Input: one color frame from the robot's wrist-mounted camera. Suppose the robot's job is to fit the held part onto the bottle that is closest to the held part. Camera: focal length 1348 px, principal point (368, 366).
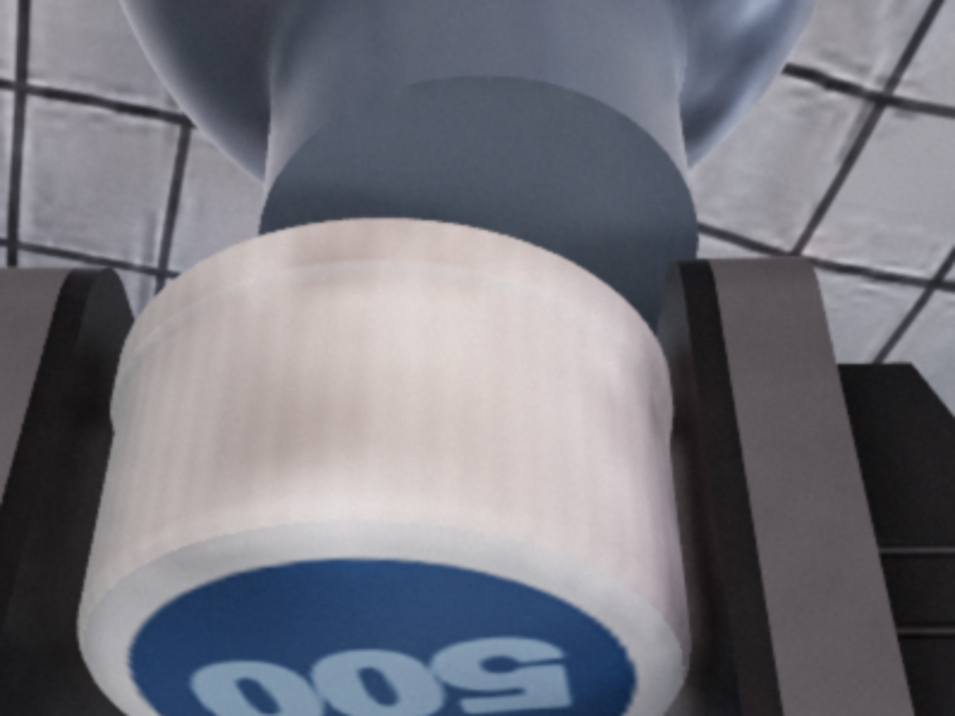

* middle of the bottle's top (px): (475, 261)
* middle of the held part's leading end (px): (392, 408)
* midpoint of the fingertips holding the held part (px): (391, 451)
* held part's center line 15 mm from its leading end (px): (382, 648)
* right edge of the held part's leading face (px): (668, 413)
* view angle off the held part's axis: 53 deg
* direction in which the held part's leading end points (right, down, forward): [0.05, -0.78, 0.62]
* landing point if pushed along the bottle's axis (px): (395, 332)

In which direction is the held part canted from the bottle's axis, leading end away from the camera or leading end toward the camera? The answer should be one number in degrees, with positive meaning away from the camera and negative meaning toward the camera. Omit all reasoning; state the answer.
-6

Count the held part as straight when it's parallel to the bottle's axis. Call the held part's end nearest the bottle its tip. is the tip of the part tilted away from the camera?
no

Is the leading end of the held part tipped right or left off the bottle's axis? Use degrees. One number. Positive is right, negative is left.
1

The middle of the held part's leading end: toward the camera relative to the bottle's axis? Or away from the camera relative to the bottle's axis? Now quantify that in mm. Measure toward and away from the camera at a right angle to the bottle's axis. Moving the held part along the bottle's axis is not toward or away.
away, 6 mm

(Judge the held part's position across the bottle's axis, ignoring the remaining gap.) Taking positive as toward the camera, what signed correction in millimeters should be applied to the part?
+6 mm
